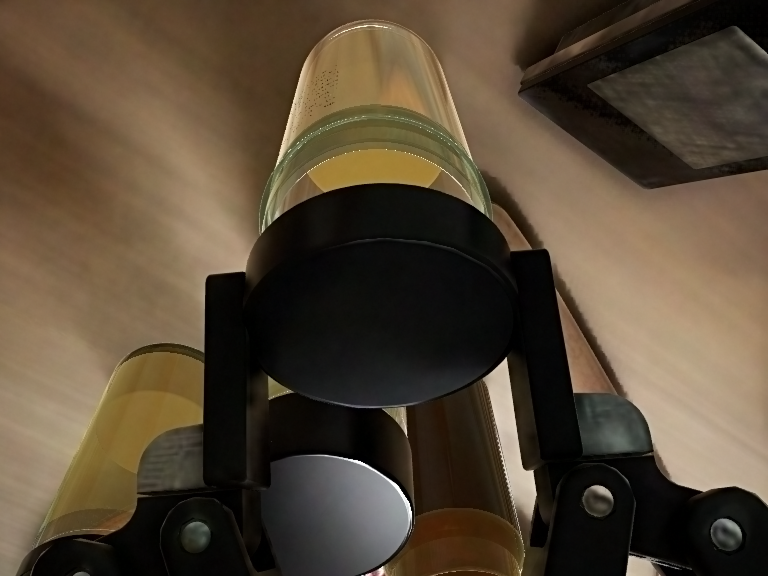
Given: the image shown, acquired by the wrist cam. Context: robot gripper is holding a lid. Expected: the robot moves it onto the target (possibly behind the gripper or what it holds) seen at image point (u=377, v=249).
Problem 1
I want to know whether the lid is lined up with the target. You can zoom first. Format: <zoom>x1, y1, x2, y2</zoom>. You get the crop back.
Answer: <zoom>170, 50, 560, 440</zoom>
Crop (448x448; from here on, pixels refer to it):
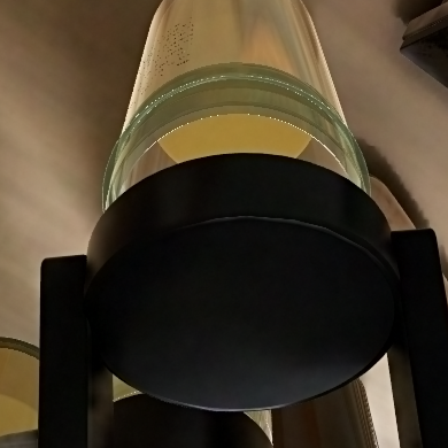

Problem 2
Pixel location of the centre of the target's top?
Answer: (237, 229)

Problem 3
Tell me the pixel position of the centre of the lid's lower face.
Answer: (241, 269)

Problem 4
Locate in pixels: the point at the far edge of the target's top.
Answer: (241, 337)

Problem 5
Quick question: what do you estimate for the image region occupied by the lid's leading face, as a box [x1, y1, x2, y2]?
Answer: [86, 152, 394, 358]

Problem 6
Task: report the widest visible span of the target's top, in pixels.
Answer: 264

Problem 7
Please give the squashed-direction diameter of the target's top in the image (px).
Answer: 229

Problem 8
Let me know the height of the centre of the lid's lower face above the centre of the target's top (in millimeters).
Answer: 7.8

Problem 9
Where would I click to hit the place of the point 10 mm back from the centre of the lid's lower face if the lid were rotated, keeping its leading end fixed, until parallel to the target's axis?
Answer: (242, 303)

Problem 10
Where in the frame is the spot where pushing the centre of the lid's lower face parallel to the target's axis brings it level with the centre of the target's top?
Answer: (240, 246)

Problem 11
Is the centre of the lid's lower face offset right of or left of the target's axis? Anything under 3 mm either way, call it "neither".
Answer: neither

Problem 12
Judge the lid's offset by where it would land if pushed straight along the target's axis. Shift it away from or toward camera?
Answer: Toward

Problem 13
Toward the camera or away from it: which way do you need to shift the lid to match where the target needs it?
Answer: Toward

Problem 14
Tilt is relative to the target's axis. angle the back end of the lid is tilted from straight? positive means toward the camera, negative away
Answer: -16°

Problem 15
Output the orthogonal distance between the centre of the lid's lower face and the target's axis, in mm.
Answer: 3.3
